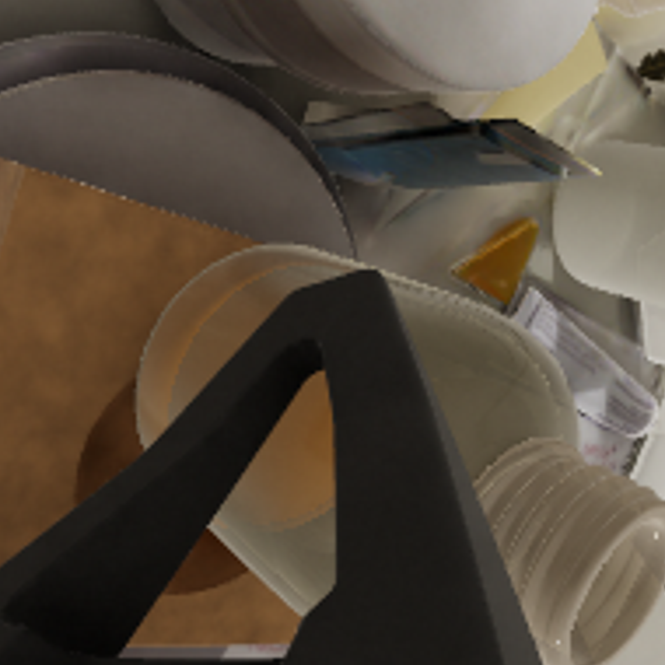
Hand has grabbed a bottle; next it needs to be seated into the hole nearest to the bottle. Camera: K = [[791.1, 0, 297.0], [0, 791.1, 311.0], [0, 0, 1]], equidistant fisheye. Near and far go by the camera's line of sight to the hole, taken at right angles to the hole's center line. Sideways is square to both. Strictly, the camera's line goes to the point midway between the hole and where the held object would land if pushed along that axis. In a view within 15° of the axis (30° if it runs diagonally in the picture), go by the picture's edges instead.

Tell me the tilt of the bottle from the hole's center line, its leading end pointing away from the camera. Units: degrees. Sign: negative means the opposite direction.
-0.5

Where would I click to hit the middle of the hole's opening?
(207, 476)

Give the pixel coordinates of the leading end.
(258, 378)

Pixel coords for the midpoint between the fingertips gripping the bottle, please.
(421, 409)

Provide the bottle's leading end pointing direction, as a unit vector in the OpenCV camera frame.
[-0.55, -0.25, 0.80]

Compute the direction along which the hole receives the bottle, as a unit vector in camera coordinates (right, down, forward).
[-0.54, -0.24, 0.81]

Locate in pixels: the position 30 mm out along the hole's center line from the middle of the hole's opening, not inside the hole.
(286, 546)

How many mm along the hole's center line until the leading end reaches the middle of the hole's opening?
2.6 mm

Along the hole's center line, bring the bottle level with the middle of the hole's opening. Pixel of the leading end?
(252, 374)

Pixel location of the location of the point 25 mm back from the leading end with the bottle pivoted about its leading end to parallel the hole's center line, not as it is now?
(331, 423)

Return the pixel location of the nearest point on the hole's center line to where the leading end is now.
(213, 481)
